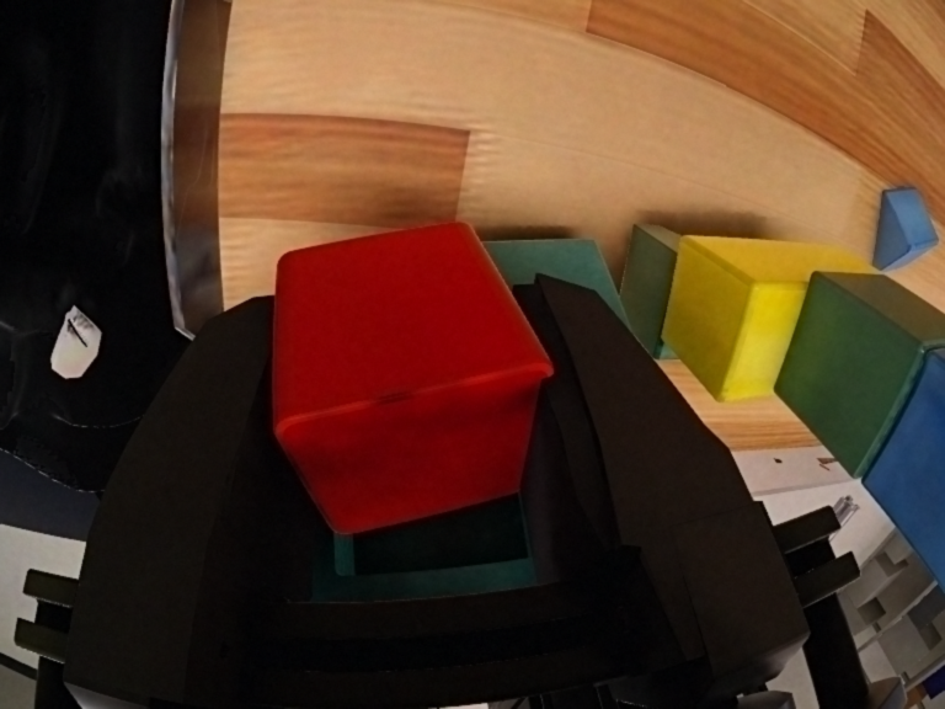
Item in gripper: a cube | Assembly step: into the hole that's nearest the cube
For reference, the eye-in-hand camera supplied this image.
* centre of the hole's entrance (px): (431, 467)
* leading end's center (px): (410, 435)
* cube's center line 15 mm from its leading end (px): (401, 374)
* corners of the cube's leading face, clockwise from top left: (318, 385), (468, 354), (526, 492), (338, 538)
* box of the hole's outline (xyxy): [333, 371, 548, 575]
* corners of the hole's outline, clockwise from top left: (333, 385), (514, 371), (548, 555), (335, 575)
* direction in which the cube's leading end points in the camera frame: [-0.02, 0.70, 0.72]
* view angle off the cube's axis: 34 degrees
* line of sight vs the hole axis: 19 degrees
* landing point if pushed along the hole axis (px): (412, 447)
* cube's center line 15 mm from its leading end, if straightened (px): (403, 392)
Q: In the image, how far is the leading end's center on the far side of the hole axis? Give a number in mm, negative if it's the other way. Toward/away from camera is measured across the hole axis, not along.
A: +4
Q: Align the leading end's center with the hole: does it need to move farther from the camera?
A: no
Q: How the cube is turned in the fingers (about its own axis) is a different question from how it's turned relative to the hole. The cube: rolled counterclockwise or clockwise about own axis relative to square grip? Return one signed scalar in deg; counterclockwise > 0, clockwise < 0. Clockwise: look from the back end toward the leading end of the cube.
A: +10
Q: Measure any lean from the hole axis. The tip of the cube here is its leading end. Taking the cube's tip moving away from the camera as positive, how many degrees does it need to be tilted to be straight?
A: 12°
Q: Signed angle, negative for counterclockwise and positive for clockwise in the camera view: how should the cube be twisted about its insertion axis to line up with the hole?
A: 9°
